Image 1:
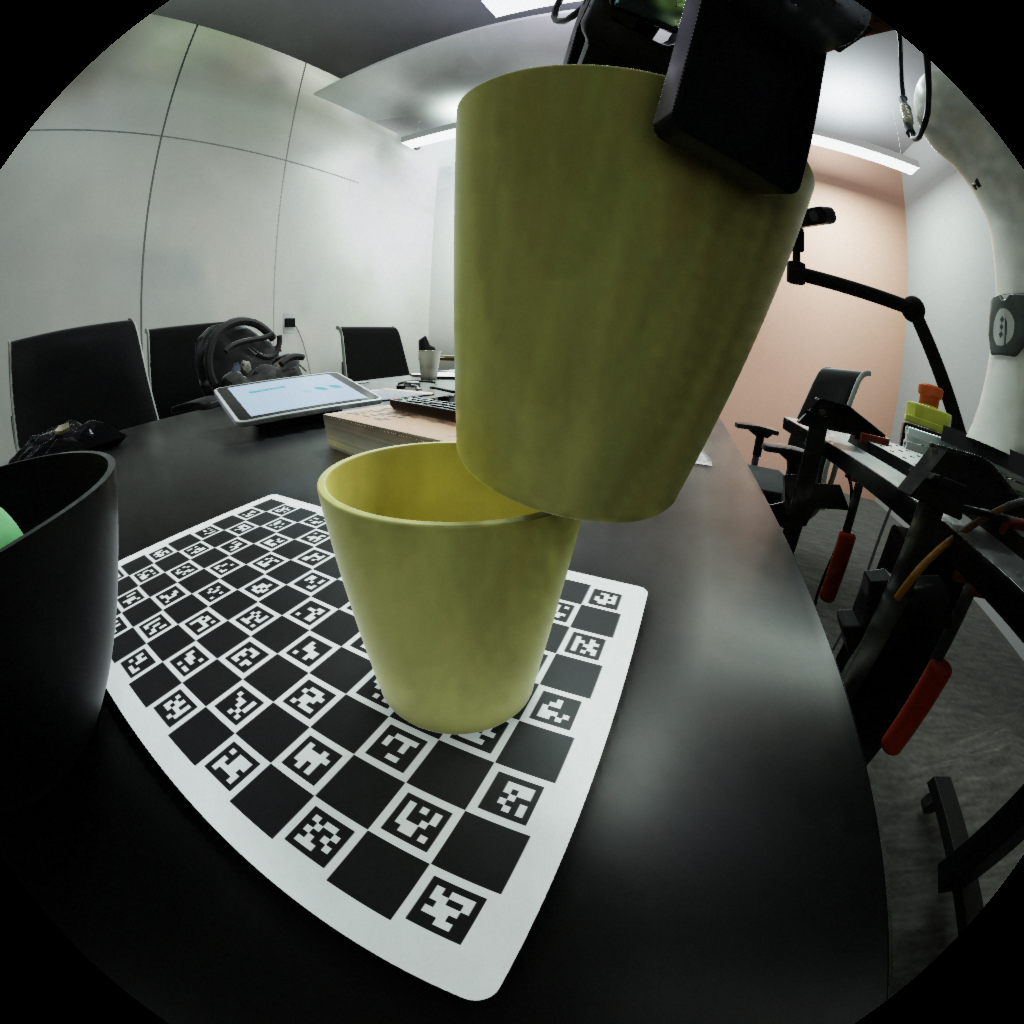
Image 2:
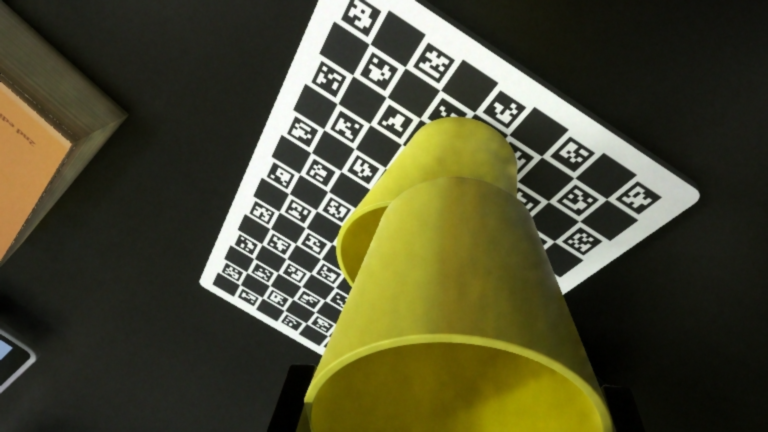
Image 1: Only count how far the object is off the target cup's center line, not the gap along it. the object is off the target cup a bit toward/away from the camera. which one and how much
toward, 11 mm

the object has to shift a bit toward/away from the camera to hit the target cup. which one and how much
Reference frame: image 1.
away, 11 mm

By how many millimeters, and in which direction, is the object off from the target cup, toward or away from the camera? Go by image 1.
11 mm toward the camera

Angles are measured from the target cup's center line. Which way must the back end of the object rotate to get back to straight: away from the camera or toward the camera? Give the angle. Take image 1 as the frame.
Away from the camera, 10.6°

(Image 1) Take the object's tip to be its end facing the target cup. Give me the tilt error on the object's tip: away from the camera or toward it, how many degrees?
Away from the camera, 10.6°

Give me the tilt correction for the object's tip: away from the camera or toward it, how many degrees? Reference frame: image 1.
Toward the camera, 10.6°

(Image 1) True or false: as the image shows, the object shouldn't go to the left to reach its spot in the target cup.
False

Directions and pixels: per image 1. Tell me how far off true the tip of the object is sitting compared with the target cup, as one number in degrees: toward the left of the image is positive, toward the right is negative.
6.2°
